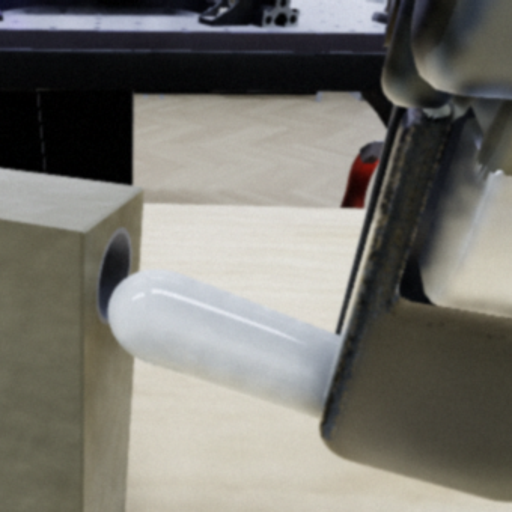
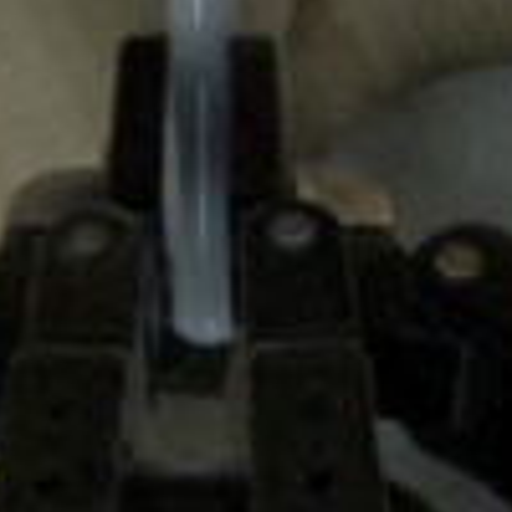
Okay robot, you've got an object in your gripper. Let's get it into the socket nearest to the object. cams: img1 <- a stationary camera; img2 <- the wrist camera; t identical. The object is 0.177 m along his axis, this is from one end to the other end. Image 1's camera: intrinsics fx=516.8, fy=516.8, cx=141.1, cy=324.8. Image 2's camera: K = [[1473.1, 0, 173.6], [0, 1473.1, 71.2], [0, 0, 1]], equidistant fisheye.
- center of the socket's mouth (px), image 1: x=115, y=276
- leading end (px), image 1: x=112, y=298
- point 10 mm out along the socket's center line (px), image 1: x=177, y=287
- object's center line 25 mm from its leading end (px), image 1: x=287, y=361
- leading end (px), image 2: x=207, y=336
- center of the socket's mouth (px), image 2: x=151, y=344
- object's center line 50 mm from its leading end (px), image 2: x=202, y=42
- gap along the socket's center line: 0.0028 m
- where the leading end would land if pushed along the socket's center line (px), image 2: x=209, y=349
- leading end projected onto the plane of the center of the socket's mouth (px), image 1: x=93, y=295

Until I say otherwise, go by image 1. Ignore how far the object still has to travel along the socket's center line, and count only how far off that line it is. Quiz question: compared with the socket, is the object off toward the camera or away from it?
Toward it

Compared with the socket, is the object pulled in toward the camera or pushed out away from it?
Pulled in

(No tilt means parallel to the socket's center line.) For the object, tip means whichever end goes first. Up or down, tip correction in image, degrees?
Down 8.6°
